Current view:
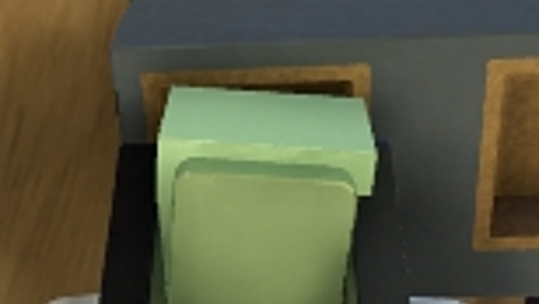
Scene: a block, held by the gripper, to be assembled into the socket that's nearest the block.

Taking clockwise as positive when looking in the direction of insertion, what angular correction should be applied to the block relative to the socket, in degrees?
-6°
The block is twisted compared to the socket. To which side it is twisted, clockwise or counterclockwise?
Clockwise
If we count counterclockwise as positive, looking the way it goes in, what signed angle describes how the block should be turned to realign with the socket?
6°
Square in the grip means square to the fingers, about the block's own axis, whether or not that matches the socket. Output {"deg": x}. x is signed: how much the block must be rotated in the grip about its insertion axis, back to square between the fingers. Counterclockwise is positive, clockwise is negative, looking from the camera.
{"deg": 6}
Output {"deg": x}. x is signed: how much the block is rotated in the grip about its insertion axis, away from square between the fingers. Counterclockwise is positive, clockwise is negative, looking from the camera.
{"deg": -6}
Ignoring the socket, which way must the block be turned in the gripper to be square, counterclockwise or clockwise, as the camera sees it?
It must be turned counterclockwise in the gripper.
